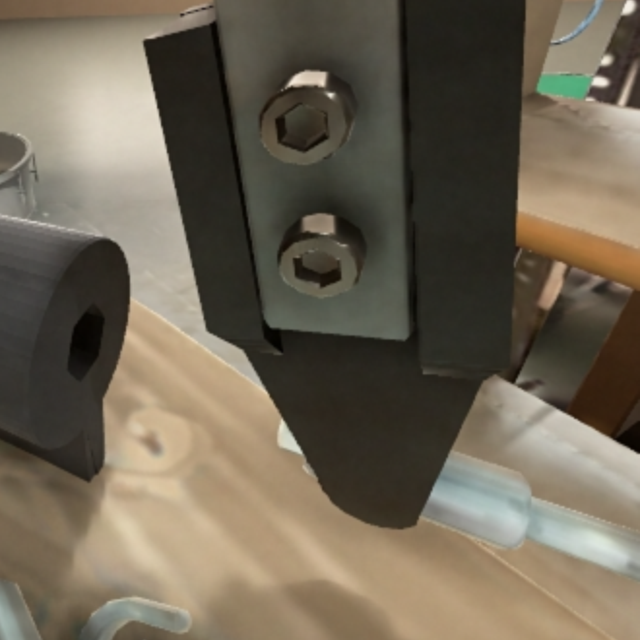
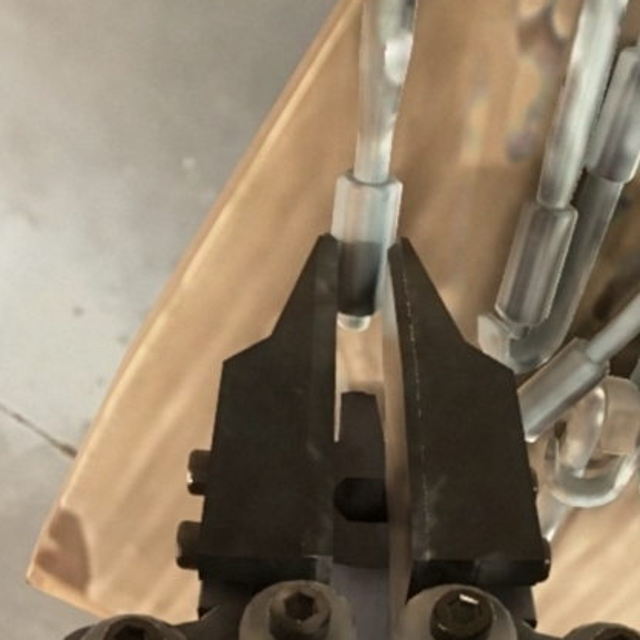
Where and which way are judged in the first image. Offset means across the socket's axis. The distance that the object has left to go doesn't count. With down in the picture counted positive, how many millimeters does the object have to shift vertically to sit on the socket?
-2.7 mm
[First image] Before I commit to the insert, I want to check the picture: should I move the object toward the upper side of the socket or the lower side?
Move it toward the upper side in the picture.
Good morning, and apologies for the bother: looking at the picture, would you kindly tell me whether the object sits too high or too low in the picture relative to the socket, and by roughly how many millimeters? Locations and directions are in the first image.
Too low, by 2.7 mm
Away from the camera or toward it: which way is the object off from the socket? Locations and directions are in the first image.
away
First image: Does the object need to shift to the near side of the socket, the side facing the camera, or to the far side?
near
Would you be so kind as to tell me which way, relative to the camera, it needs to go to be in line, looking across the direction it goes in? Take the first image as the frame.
Toward the camera
